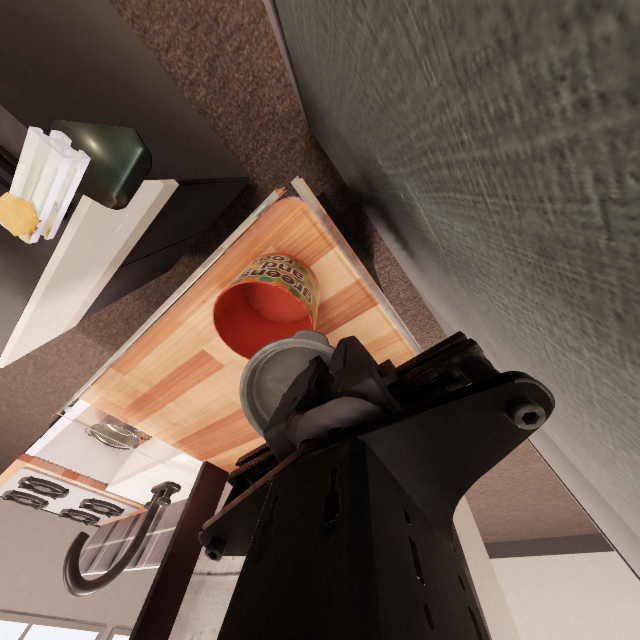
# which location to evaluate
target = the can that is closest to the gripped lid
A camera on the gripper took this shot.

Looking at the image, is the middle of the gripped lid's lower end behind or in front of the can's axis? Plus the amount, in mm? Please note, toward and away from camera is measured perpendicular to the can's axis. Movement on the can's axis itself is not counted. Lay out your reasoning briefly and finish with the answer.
Leading end at (301, 391), can at (263, 327)
Gap along the axis ≈ 29.7 mm
Pushed straight in, it lands at (307, 355)
Its miss has a component of 13.4 px away from the viewer
Scale that way ≈ 1.18 px/mm
Offset = 13.4 / 1.18 = 11.4 mm
Answer: 11.4 mm behind
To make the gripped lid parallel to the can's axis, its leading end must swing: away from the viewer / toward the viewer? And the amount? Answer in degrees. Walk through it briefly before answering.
If it were straight, the gripped lid would be seen about 52° from end-on
It's seen about 30° from end-on
Its rear end leans 52 - 30 = 22° toward the viewer, so its leading end points away from the viewer
Answer: 22° toward
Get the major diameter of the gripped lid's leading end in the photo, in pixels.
100
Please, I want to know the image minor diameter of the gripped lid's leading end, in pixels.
91
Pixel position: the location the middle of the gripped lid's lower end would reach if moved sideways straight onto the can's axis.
(246, 361)
